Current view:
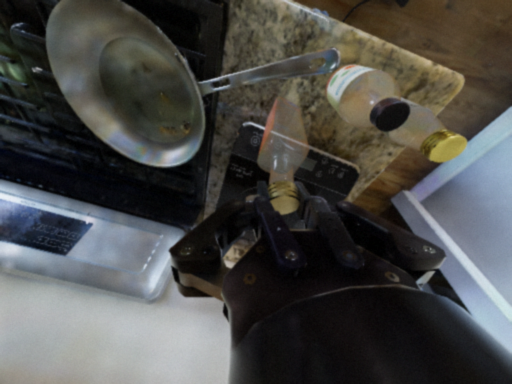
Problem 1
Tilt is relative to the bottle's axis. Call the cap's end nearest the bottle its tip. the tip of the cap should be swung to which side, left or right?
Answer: right
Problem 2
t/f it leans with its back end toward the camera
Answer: false
